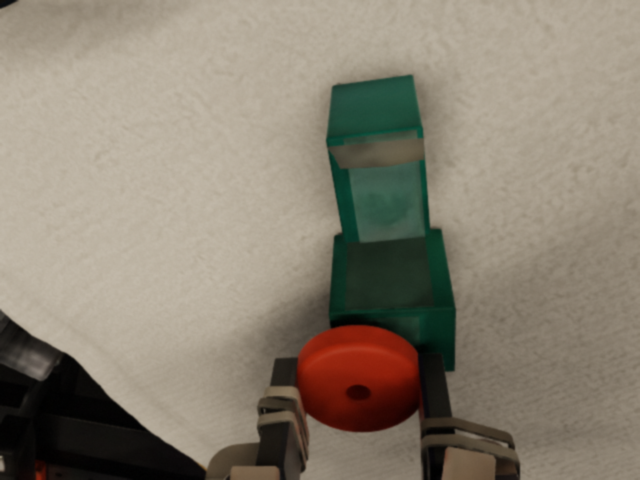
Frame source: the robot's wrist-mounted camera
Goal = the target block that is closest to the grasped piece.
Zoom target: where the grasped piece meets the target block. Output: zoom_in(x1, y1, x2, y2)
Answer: zoom_in(220, 180, 520, 480)
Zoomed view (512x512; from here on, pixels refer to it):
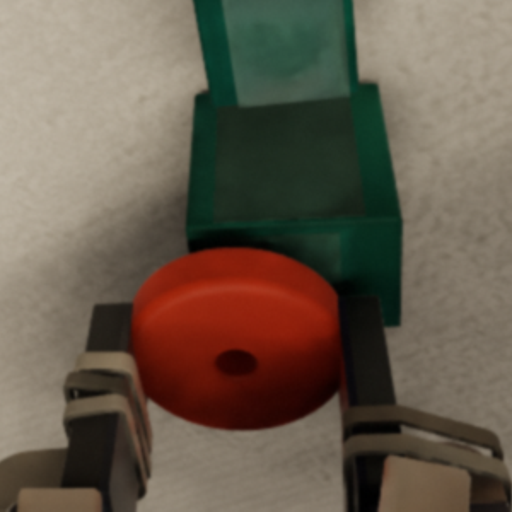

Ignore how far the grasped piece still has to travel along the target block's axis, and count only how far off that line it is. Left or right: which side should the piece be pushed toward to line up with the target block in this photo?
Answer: right

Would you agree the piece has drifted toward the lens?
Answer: No

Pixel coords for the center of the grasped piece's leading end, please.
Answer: [237, 321]

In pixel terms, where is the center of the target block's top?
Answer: [296, 284]

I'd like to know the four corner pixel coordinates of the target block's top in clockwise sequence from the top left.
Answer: [185, 232], [401, 222], [399, 333], [201, 340]

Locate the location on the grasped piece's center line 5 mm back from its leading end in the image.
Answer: [236, 344]

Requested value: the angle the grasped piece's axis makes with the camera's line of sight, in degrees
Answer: 48

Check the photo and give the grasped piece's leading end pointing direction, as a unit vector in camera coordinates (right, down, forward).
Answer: [0.07, -0.58, 0.81]

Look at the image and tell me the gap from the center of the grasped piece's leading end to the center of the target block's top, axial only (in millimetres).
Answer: 5

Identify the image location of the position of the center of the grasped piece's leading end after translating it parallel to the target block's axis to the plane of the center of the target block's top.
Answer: [237, 300]
